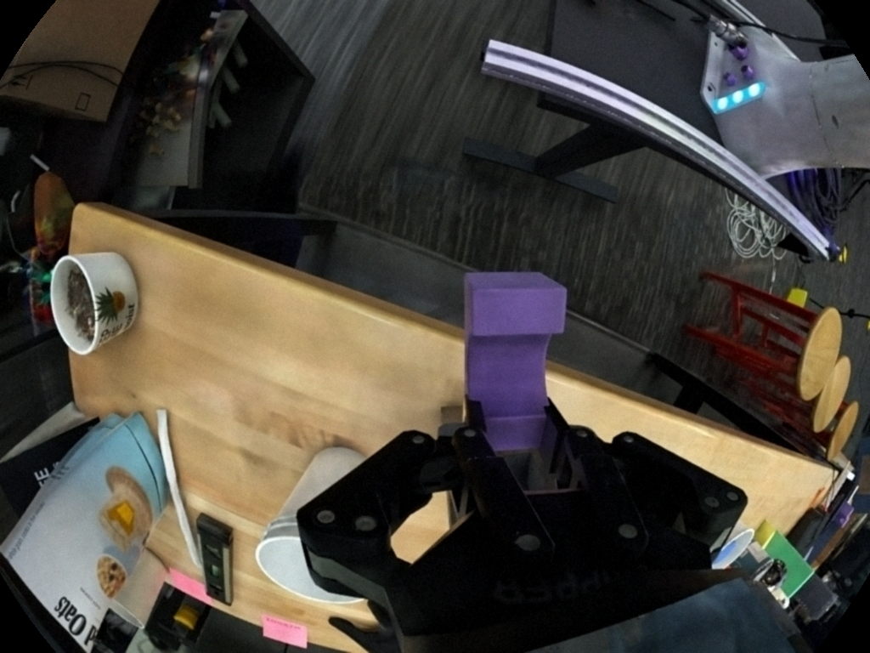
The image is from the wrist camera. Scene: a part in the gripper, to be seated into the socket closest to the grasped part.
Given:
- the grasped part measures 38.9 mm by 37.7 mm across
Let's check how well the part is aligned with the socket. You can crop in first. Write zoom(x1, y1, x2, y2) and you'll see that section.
zoom(300, 250, 630, 580)
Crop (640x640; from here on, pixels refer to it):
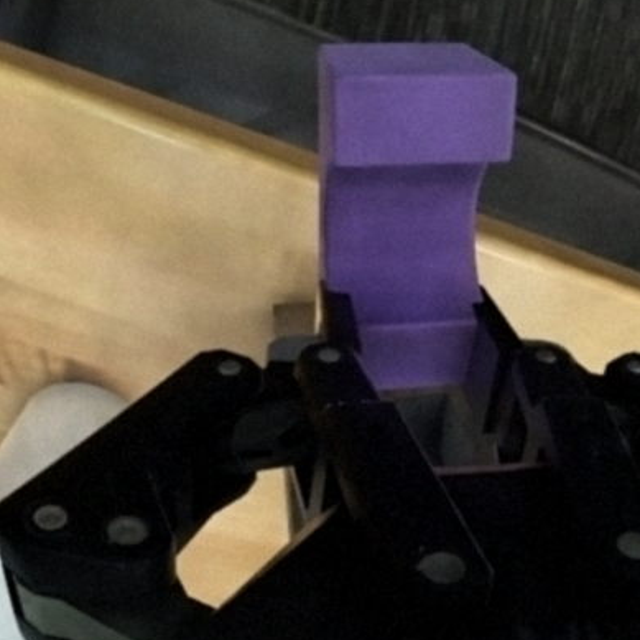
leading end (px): (394, 344)
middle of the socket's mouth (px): (398, 441)
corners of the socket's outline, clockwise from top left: (320, 404), (447, 392), (486, 481), (337, 499)
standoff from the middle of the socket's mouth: 30.1 mm
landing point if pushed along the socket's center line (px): (388, 431)
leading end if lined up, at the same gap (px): (405, 354)
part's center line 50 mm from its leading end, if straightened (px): (401, 162)

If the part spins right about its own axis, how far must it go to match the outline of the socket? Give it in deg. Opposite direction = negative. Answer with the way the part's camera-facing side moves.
2

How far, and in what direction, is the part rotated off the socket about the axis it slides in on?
2 degrees clockwise

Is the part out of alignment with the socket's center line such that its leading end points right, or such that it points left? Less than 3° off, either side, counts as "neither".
neither

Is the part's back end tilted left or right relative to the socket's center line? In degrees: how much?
right, 1°

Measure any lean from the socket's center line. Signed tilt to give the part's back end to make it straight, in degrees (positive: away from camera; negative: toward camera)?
+2°

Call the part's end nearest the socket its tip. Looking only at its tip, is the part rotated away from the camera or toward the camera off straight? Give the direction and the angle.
Away from the camera, 2°

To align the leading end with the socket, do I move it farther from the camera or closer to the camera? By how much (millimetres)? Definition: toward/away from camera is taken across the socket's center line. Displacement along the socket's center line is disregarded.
closer, 4.3 mm

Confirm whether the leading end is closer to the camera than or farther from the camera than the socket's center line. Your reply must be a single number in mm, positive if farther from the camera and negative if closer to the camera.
4.3

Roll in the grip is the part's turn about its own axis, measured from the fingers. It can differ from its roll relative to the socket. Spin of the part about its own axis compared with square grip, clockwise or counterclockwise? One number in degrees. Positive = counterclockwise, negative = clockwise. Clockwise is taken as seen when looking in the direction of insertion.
2

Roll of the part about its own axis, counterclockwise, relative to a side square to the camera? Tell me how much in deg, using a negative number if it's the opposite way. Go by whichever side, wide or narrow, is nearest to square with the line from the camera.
12
